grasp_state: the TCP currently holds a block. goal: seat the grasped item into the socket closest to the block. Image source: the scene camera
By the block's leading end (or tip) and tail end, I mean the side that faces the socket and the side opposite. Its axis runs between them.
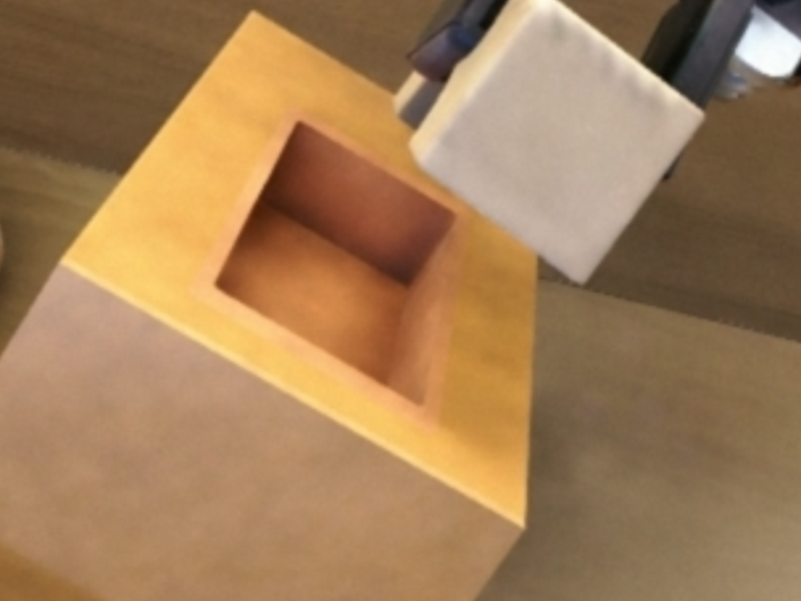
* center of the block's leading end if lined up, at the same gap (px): (423,137)
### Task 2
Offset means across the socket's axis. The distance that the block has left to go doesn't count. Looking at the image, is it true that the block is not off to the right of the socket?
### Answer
No
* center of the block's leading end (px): (474,184)
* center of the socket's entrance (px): (352,244)
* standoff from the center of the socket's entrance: 22 mm
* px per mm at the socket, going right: 6.2
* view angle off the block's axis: 85°
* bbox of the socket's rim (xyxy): [211, 119, 457, 408]
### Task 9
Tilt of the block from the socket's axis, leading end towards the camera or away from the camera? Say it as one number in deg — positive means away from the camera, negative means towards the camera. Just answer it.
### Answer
-16
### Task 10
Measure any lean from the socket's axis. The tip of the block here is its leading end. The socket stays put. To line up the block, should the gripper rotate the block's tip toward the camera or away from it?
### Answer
Rotate the tip 16° away from the camera.
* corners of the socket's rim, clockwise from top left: (298,119), (457,214), (422,408), (211,286)
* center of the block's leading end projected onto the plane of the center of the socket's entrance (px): (401,293)
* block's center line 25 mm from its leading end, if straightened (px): (561,54)
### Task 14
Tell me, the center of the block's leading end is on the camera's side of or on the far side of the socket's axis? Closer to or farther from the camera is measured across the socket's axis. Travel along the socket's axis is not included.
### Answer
camera's side
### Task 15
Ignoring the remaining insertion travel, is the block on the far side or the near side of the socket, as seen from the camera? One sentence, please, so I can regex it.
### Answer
It is on the near side.
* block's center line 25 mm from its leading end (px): (570,54)
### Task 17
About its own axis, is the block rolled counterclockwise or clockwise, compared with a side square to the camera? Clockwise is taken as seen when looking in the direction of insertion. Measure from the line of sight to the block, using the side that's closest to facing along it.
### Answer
counterclockwise
